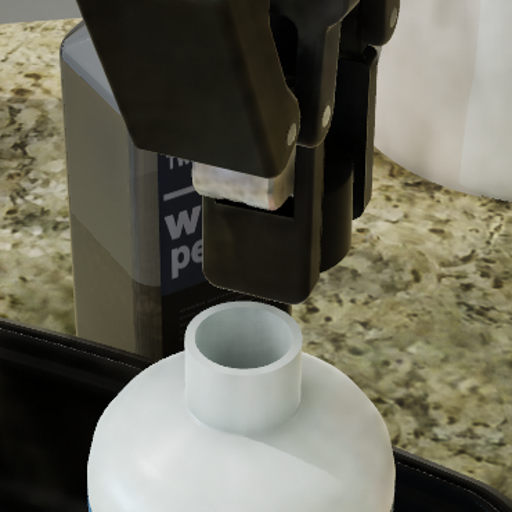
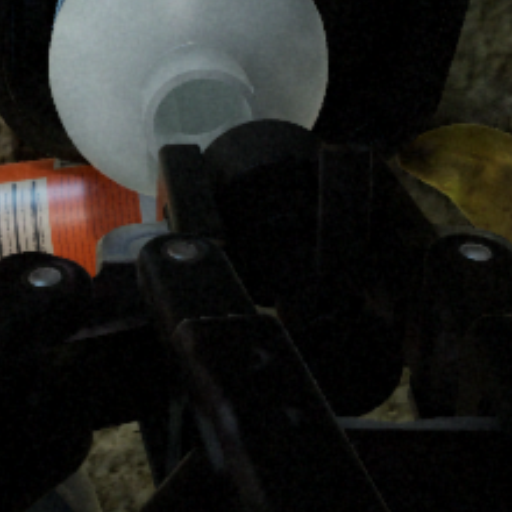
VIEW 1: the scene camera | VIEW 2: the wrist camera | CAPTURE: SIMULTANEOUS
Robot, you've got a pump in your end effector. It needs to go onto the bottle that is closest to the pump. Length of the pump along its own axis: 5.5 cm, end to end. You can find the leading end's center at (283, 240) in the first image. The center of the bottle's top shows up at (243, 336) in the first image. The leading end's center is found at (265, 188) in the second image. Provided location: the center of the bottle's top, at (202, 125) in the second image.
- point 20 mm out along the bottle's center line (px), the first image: (244, 258)
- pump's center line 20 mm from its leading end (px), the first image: (283, 157)
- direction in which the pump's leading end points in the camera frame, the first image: [-0.02, 0.82, 0.57]
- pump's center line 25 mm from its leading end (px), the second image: (293, 255)
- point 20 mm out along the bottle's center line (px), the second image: (214, 166)
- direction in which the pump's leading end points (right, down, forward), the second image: [-0.02, -0.30, 0.95]
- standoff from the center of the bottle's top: 19.1 mm
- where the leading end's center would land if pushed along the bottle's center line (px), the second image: (249, 147)
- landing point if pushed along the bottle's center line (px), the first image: (281, 315)

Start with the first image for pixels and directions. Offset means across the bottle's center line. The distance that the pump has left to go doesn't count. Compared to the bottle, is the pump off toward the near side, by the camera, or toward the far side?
Toward the far side, 7.3 mm.

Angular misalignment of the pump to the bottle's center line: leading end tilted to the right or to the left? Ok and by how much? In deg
0.6° right

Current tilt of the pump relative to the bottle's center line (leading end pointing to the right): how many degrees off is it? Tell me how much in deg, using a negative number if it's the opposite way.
0.6

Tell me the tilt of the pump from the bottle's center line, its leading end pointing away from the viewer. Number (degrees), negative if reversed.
-0.9
